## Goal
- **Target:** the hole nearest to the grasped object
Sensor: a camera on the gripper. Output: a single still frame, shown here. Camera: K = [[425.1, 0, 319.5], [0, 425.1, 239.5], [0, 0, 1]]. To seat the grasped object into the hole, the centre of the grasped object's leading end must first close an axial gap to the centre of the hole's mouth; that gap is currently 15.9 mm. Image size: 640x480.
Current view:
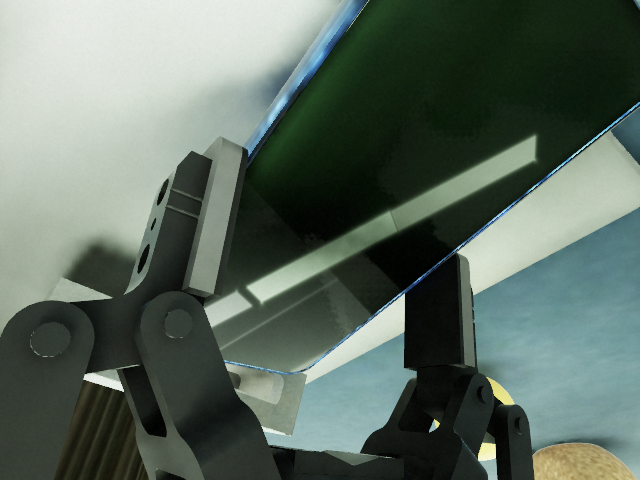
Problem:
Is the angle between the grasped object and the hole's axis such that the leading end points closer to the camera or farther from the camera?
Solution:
Closer
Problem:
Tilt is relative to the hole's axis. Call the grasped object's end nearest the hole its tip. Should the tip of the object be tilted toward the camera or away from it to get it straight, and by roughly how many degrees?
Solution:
Away from the camera, 8.7°
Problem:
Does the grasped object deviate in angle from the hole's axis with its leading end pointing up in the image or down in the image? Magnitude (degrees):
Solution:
Down, 23.4 degrees
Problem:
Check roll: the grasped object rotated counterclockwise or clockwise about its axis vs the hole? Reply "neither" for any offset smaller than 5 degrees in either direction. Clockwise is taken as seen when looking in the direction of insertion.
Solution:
Counterclockwise
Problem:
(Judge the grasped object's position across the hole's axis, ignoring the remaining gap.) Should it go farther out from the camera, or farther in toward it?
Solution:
Farther in toward the camera, 4.2 mm.
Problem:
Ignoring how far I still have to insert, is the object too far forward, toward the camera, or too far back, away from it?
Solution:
It's too far back.
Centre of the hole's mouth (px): [194, 359]
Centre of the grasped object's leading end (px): [219, 353]
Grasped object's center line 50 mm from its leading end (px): [289, 281]
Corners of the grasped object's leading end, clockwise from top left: [135, 324], [288, 358], [290, 377], [131, 346]
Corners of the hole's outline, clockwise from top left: [107, 310], [275, 375], [268, 400], [93, 339]
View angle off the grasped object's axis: 38.7 degrees
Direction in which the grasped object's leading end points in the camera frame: [-0.59, 0.61, 0.53]
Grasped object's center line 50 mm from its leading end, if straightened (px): [285, 344]
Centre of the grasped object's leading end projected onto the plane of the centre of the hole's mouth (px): [204, 355]
